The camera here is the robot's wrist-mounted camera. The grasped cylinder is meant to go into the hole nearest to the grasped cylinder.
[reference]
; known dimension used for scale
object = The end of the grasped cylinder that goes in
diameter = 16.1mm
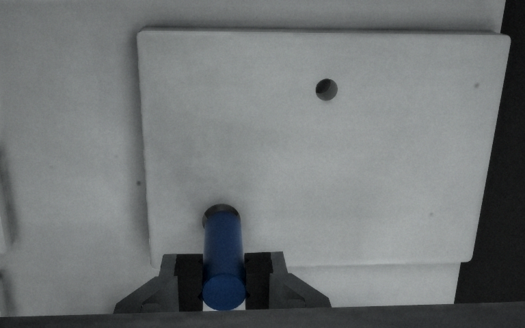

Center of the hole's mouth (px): [221, 221]
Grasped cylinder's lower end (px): [223, 226]
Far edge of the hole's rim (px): [221, 238]
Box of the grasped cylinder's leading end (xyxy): [204, 210, 241, 242]
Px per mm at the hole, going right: 2.3
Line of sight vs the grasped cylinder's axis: 27 degrees
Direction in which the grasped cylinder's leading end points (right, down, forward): [-0.07, -0.35, 0.93]
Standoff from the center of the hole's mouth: 1.4 mm
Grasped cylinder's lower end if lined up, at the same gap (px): [221, 222]
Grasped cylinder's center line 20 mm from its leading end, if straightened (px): [223, 248]
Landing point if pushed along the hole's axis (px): [223, 225]

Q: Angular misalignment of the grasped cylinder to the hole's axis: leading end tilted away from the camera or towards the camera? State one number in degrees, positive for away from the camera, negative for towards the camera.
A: 0

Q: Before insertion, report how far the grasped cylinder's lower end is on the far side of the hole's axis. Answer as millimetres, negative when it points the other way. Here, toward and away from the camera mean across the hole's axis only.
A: 1.8
